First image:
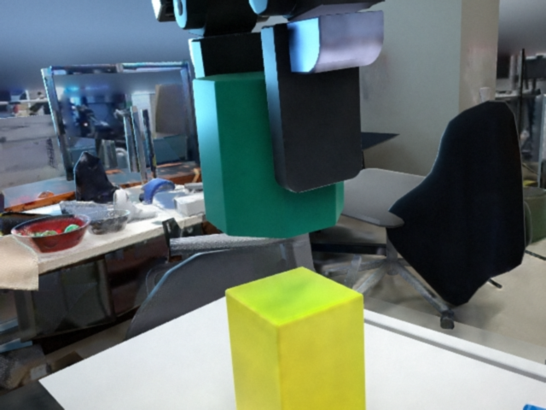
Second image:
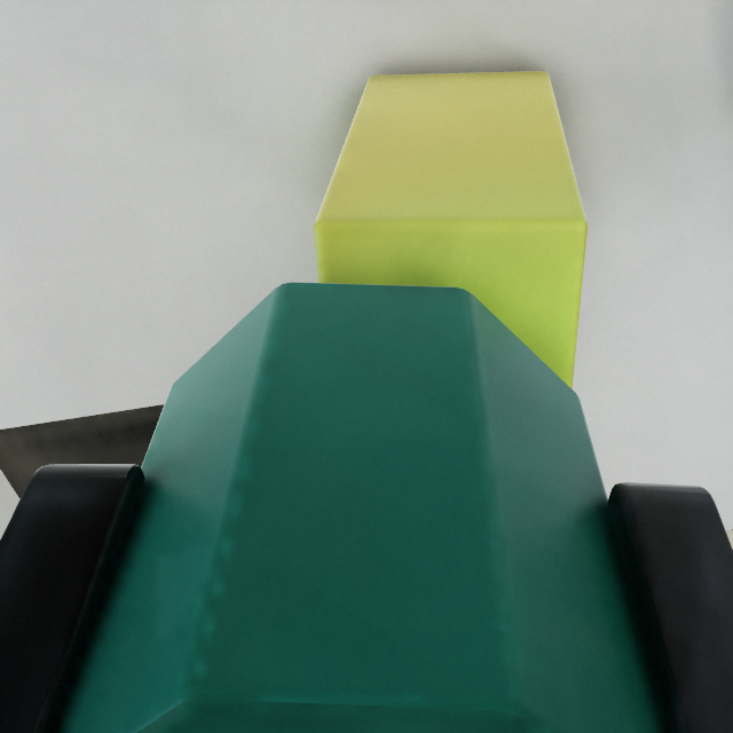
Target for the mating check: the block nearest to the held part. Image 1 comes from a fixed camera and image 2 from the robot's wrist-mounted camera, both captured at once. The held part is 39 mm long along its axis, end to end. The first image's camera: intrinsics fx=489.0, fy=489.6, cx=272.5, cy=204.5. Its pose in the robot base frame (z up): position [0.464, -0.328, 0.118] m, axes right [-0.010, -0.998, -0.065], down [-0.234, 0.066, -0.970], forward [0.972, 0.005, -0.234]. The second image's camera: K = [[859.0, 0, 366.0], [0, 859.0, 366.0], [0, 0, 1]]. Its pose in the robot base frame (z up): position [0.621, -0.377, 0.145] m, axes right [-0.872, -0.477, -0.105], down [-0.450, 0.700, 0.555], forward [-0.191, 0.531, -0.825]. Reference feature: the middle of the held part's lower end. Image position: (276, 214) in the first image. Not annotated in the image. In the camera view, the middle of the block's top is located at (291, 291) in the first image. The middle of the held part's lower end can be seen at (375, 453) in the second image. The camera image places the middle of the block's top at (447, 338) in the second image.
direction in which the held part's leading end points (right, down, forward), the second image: [0.03, -0.58, 0.82]

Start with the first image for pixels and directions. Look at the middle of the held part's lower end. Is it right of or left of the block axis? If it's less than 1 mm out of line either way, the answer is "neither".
left

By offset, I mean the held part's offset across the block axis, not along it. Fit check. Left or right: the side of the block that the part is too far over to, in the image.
Left
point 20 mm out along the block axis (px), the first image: (287, 224)
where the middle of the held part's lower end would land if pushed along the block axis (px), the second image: (393, 335)
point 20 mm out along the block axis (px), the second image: (442, 447)
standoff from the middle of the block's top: 21.7 mm
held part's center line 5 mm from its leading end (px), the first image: (275, 198)
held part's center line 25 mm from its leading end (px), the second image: (366, 682)
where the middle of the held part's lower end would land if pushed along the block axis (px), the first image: (281, 284)

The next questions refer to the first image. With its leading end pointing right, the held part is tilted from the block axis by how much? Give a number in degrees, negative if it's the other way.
-0.9
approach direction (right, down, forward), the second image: [0.11, -0.55, 0.83]
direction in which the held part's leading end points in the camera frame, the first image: [0.05, 0.95, 0.30]

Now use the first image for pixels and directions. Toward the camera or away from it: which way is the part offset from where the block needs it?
Away

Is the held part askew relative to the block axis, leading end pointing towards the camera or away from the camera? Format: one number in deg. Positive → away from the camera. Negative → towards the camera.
4.2

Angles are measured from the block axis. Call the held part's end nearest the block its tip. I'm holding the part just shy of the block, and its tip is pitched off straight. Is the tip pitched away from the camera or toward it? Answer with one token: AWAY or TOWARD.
AWAY
